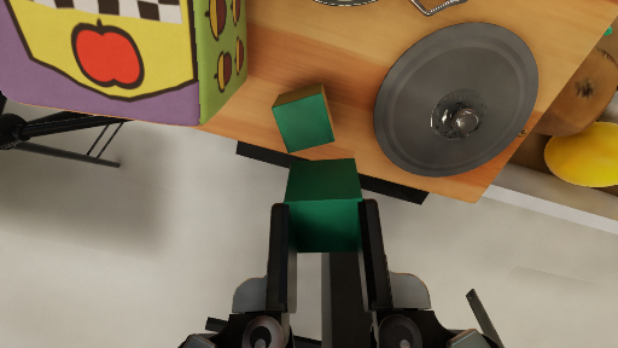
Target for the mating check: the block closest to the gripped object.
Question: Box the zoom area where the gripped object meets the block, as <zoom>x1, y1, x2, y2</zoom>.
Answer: <zoom>180, 30, 400, 250</zoom>
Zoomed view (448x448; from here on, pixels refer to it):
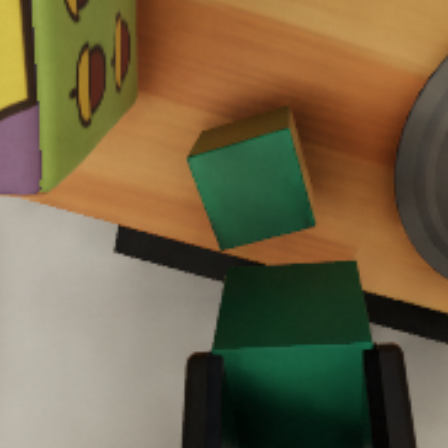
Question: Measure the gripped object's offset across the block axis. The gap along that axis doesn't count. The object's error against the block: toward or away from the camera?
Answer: Away
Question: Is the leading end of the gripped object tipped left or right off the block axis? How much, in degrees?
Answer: 0°
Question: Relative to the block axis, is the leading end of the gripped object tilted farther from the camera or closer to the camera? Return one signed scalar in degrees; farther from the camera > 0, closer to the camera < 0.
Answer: -3
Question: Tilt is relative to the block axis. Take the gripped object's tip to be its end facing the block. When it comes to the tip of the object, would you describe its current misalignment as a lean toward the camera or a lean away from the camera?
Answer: Toward
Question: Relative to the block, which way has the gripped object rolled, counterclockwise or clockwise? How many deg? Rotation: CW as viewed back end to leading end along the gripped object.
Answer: 12° clockwise
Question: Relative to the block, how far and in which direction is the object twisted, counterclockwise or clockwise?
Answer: It's twisted 12° clockwise.
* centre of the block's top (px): (252, 193)
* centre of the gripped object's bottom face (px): (295, 315)
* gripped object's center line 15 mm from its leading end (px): (295, 355)
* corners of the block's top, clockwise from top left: (184, 157), (289, 126), (317, 227), (220, 252)
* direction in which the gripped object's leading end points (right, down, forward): [0.04, -0.55, 0.83]
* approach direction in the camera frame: [0.05, -0.50, 0.86]
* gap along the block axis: 34.9 mm
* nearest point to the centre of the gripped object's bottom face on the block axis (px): (242, 247)
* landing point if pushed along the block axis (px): (294, 251)
